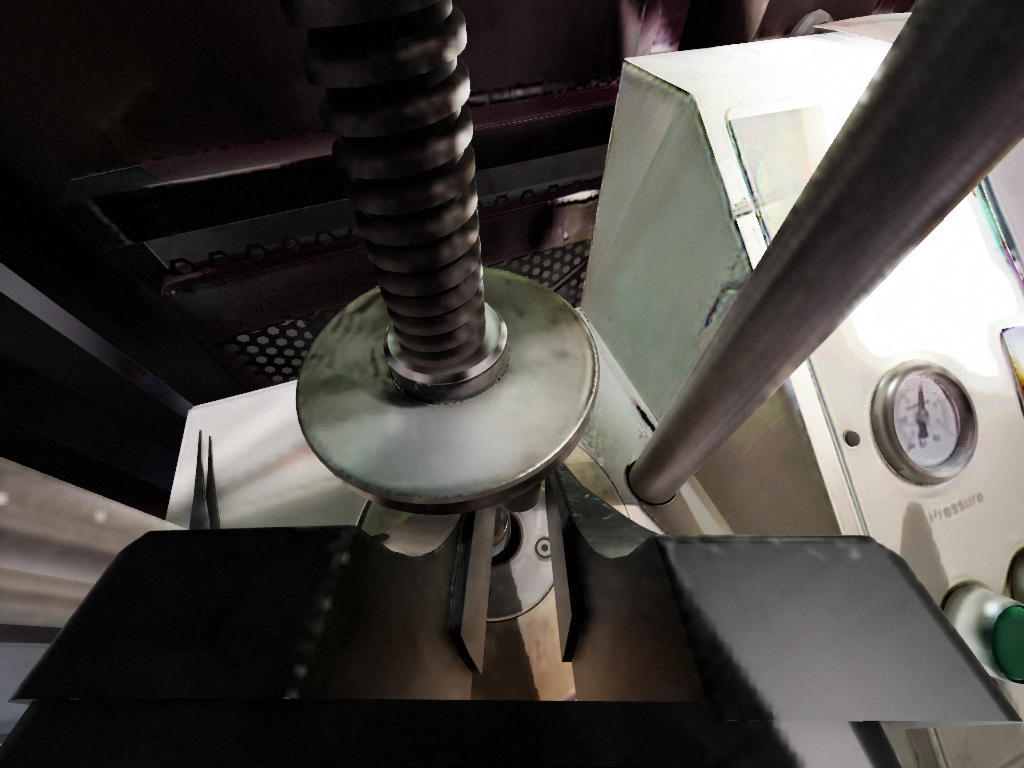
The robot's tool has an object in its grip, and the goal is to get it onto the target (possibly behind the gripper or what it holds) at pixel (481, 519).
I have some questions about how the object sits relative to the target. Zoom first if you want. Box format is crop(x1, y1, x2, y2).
crop(410, 360, 640, 590)
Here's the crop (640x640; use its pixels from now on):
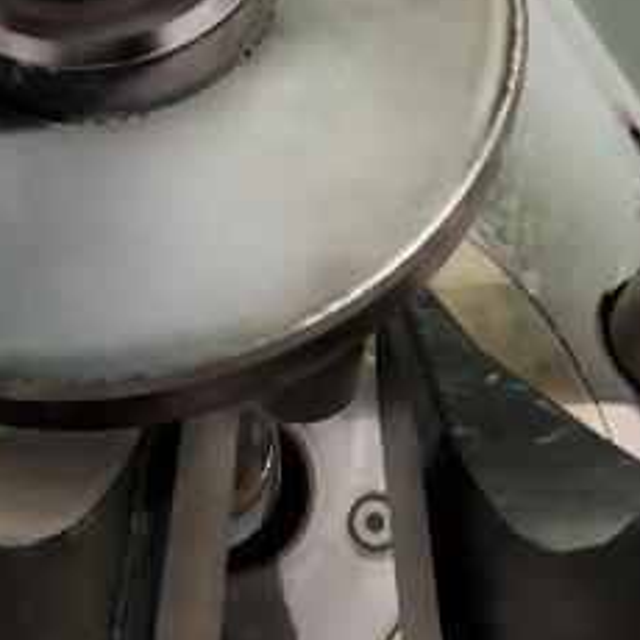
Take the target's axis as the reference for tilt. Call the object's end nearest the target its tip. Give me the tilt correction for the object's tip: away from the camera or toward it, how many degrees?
Away from the camera, 8°
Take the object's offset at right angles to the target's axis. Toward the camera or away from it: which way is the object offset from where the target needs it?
Away
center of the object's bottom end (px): [303, 368]
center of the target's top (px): [199, 442]
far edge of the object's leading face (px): [294, 316]
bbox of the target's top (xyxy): [122, 366, 277, 526]
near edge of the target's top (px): [207, 526]
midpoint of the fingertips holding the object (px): [300, 255]
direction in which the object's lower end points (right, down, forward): [0.02, 0.69, 0.72]
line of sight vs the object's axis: 27°
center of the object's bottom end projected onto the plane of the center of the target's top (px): [302, 393]
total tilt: 8°
